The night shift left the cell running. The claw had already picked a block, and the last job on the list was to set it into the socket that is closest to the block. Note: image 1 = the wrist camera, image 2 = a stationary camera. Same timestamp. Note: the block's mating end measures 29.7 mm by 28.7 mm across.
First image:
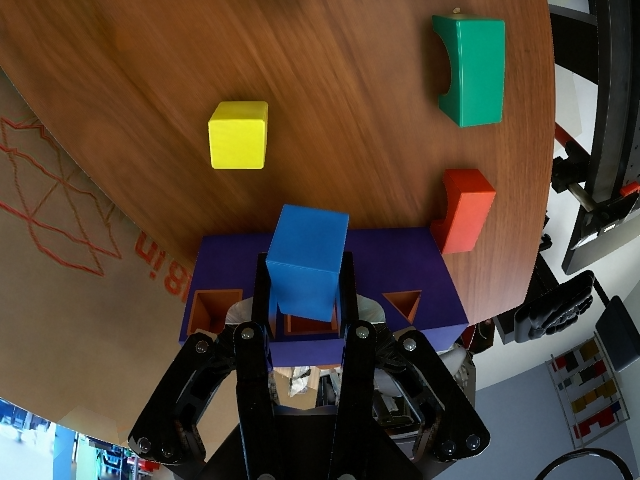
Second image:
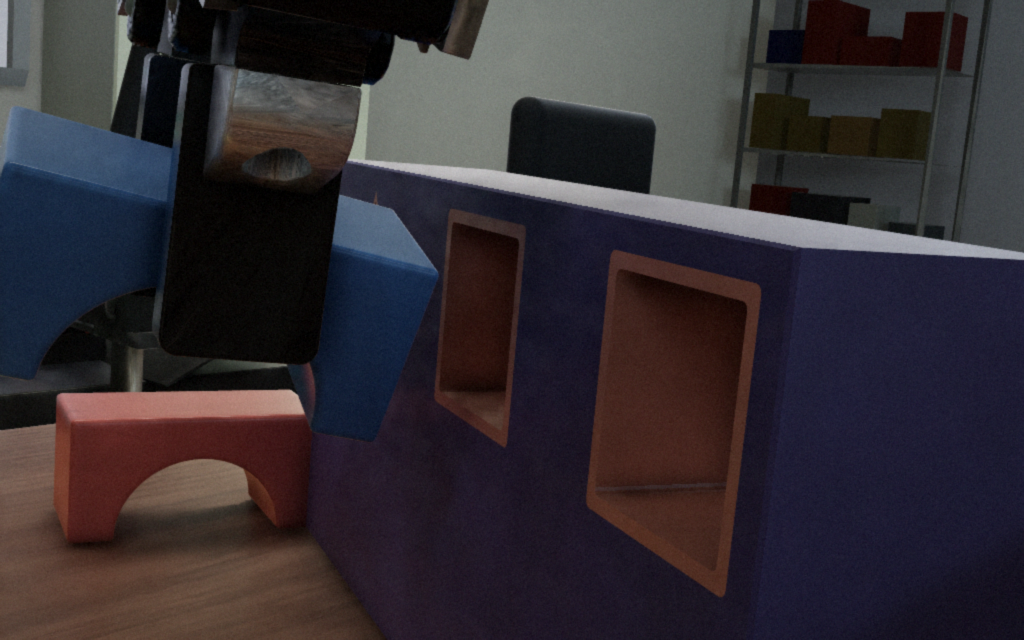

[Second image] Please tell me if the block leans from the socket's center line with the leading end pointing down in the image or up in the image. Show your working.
Leading end at (385, 322)
50 mm back along its center line: (59, 246)
If it were straight, that would be at (49, 315)
The difference has a component of 68.9 px up in the image
At about 7.06 px/mm, that's 68.9 / 7.06 = 9.8 mm
Its rear end leans asin(9.8 / 50) = 11° that way, so its leading end points down in the image
Answer: down
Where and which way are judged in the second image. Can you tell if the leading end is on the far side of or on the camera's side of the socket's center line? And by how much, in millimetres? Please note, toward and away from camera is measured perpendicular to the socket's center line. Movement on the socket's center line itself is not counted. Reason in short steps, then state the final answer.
The second image: leading end at (385, 322), socket at (476, 320)
The first image: leading end at (310, 294), socket at (311, 309)
Let g be the gap along the axis, d the offset away from the second image's camera, and s the offset downward in the second image
s ≈ 0.6 mm
In the second image it looks 14.4 mm out along the axis: 0.93 g + 0.37 d = 14.4
In the first image it looks -0.1 mm across the axis (right is positive): 0.98 d - 0.21 s = -0.1
Solving: g = 15.5 mm, d = 0.0 mm
Answer: 0.0 mm
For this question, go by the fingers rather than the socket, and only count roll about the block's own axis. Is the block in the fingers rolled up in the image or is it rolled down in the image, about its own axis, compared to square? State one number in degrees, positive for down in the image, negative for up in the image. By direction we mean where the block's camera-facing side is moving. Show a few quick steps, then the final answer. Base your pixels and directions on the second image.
Across its leading end, its midline runs from (355, 402) to (417, 238)
Square in the fingers, that would run from (360, 410) to (411, 233)
So it's rolled about 12° down in the image
Answer: 12
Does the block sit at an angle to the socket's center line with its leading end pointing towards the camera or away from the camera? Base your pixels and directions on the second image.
away
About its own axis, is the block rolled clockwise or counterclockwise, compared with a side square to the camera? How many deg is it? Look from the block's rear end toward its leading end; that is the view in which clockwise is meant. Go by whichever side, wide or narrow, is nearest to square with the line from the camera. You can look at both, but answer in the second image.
21 degrees clockwise
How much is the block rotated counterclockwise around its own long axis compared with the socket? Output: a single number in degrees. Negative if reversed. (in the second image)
-15
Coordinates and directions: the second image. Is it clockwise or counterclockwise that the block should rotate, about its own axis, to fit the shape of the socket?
counterclockwise
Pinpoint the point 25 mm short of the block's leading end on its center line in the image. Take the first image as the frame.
(310, 275)
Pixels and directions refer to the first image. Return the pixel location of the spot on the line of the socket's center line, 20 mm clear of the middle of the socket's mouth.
(310, 290)
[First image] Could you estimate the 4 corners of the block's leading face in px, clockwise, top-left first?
(292, 267), (339, 276), (330, 323), (280, 313)
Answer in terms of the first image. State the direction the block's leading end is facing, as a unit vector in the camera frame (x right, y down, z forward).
[-0.01, 0.55, 0.84]
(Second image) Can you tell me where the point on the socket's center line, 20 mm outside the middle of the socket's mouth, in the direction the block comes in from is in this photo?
(358, 318)
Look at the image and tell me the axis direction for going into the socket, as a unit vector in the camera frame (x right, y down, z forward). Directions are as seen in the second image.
[0.92, 0.02, 0.40]
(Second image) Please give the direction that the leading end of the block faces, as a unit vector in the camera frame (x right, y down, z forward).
[0.87, 0.22, 0.44]
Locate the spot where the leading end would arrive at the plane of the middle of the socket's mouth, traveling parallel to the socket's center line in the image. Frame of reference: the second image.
(475, 324)
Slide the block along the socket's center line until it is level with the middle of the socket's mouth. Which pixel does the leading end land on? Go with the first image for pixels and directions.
(311, 308)
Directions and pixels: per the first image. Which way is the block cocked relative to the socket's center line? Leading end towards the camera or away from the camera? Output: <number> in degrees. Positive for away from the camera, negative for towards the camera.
12
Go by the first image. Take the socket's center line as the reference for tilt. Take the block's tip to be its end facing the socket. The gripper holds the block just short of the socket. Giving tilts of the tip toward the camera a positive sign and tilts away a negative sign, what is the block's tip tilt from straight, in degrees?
-12°
